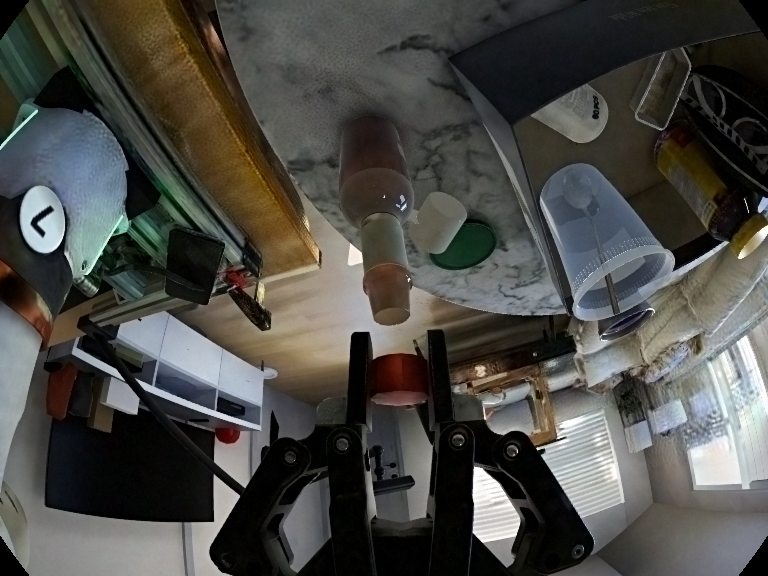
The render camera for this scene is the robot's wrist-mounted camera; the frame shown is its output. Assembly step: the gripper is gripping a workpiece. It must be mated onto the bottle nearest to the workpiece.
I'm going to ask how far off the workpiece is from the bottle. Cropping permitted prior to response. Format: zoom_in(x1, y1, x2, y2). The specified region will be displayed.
zoom_in(300, 270, 520, 490)
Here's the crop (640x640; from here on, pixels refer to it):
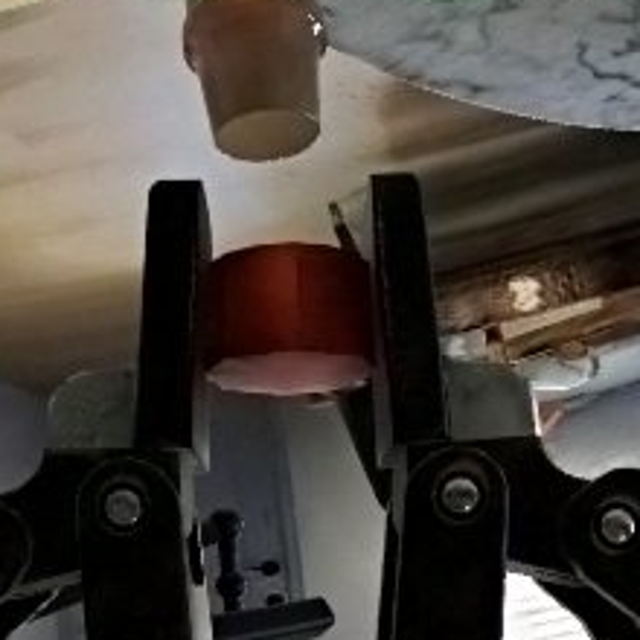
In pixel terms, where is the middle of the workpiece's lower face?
[287, 275]
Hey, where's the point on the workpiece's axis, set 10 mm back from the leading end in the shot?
[288, 342]
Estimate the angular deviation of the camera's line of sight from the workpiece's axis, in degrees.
68.9°
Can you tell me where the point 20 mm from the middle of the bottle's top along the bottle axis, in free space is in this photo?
[281, 247]
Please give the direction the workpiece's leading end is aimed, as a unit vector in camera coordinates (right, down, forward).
[0.00, -0.82, 0.58]
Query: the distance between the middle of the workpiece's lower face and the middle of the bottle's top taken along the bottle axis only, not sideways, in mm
29 mm
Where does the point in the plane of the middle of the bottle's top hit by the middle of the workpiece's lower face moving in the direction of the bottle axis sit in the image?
[265, 103]
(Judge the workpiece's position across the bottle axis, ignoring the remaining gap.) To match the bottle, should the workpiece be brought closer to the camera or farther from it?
Farther
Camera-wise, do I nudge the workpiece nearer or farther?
farther
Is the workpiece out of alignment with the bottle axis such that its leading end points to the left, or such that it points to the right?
right
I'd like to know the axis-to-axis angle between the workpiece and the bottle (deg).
5.3°
